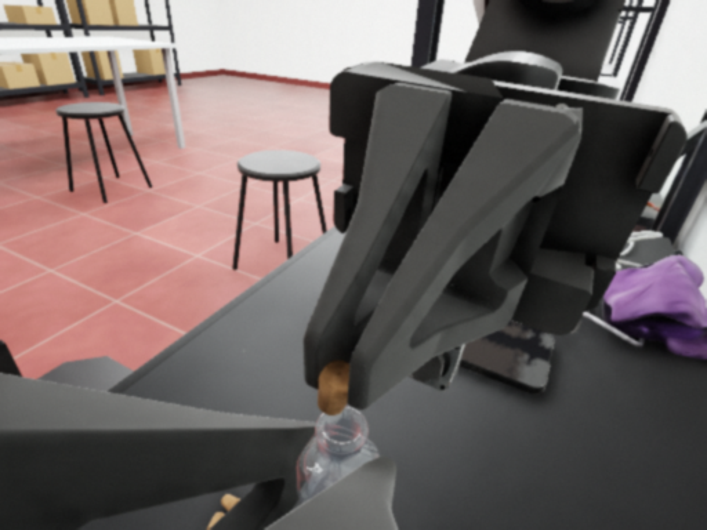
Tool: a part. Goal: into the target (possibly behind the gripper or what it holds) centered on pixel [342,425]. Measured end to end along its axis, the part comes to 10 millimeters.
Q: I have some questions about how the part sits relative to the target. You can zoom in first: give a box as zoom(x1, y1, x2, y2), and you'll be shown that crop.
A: zoom(290, 330, 430, 470)
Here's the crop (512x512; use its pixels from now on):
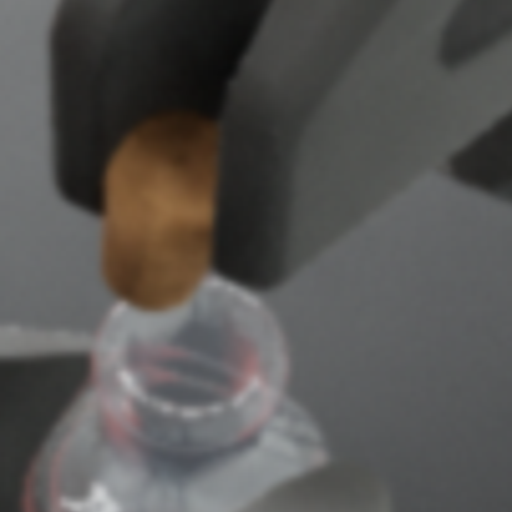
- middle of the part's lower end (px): [146, 276]
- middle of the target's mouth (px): [192, 346]
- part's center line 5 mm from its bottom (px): [167, 220]
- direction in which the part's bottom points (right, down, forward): [-0.26, 0.79, 0.56]
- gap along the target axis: 1.1 mm
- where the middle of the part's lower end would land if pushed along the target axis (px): [145, 290]
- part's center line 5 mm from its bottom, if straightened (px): [148, 213]
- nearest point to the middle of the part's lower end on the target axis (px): [193, 332]
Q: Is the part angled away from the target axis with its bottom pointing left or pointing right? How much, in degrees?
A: 12 degrees left
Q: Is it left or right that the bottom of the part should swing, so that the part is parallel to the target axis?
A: right
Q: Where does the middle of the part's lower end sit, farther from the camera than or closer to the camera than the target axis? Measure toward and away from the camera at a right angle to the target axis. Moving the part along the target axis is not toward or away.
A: farther
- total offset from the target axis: 4.4 mm
